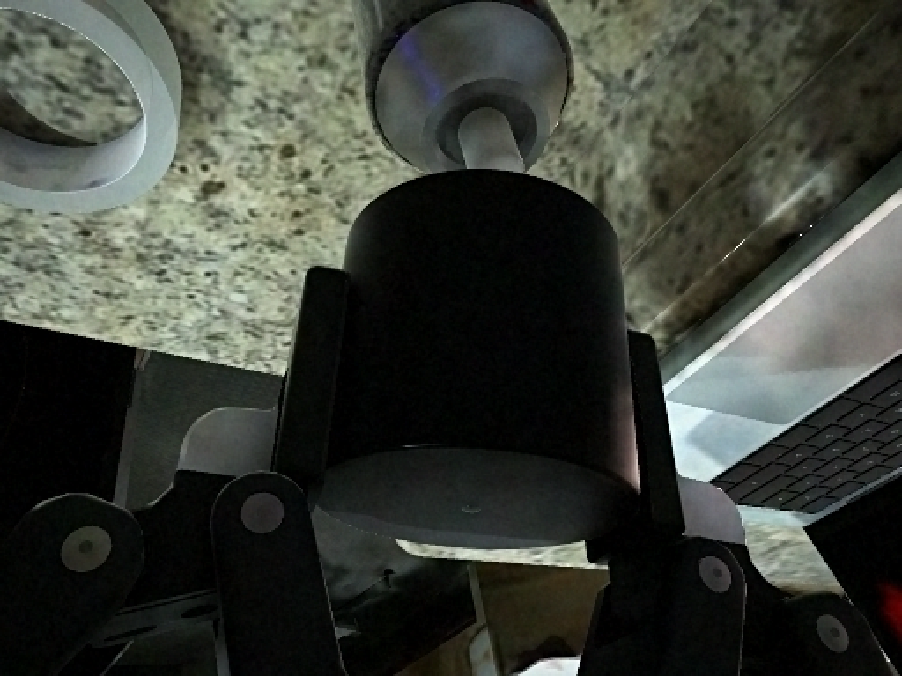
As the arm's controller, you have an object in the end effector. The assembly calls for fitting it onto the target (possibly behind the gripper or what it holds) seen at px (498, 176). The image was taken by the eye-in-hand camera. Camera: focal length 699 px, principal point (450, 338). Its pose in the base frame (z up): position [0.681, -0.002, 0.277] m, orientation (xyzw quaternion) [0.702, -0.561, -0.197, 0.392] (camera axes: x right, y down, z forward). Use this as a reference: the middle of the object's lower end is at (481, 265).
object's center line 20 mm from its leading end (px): (477, 357)
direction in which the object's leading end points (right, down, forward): [0.06, -0.86, 0.51]
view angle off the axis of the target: 40°
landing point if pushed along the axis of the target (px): (457, 175)
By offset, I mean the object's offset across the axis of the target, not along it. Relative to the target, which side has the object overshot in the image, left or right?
Left
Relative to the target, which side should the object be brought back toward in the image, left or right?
Right
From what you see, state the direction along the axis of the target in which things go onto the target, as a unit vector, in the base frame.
[0.00, 0.00, -1.00]
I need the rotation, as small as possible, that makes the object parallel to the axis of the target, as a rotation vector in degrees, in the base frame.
[10, 11, 0]
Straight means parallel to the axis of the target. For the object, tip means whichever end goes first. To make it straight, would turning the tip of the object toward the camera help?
No
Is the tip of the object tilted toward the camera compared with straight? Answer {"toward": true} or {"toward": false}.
{"toward": true}
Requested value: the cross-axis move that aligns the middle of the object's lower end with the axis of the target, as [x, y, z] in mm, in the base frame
[1.3, -8.9, 0.0]
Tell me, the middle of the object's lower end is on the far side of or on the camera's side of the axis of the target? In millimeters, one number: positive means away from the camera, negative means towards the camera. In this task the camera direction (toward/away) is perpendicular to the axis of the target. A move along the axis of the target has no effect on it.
-3.6
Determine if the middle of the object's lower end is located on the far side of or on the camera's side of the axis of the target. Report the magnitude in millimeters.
3.6 mm to the camera's side
